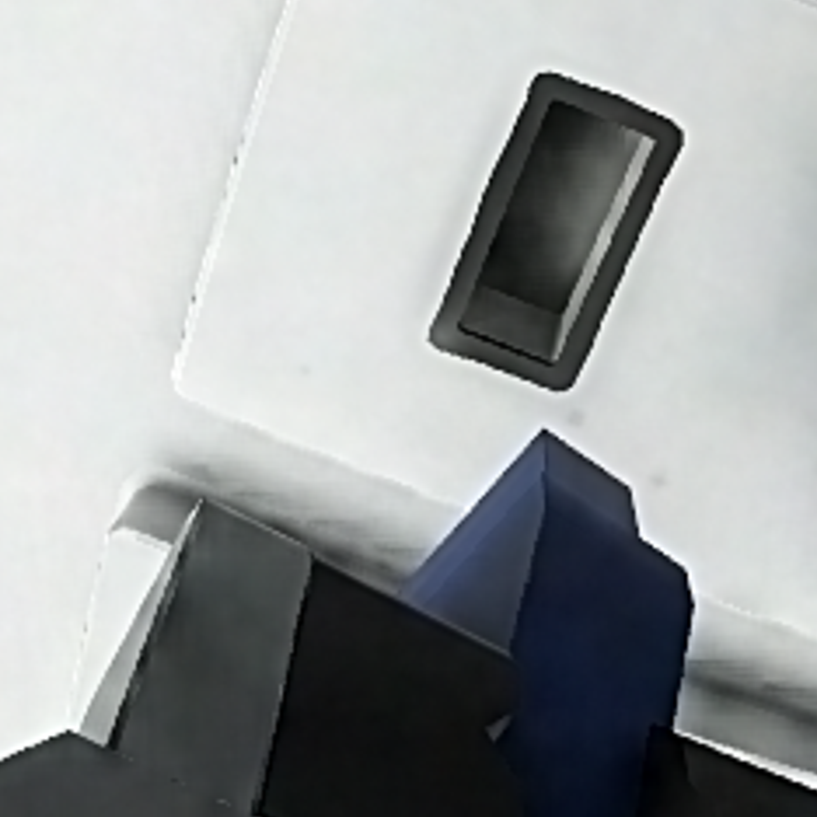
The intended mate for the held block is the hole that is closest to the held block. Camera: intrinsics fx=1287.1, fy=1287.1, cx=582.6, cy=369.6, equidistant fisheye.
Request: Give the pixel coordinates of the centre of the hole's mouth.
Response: [553, 237]
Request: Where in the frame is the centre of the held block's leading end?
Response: [489, 567]
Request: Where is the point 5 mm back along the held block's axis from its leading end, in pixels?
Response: [489, 615]
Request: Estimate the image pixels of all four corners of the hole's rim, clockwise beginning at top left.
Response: [551, 95], [658, 140], [555, 369], [455, 329]
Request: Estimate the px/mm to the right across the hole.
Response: 13.1
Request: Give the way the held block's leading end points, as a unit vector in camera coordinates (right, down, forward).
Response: [-0.06, -0.41, 0.91]
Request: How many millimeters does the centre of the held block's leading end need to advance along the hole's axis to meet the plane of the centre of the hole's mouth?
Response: 29 mm
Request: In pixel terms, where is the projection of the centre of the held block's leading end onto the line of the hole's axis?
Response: [519, 408]
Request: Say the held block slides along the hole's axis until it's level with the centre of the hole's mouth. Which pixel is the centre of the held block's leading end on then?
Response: [528, 364]
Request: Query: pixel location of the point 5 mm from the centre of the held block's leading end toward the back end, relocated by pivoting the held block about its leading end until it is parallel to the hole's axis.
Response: [480, 616]
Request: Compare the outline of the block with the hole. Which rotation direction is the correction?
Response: Counterclockwise
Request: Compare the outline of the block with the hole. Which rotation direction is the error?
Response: Clockwise
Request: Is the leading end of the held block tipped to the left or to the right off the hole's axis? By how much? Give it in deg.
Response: Left, 6°
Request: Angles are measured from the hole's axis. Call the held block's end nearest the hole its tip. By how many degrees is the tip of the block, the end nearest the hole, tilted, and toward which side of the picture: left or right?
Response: 6° to the left
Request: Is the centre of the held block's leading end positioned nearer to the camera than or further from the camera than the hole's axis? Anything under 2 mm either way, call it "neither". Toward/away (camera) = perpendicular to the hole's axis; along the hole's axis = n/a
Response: Further
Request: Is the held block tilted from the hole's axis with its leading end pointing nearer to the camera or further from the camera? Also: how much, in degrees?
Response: Further, 2°
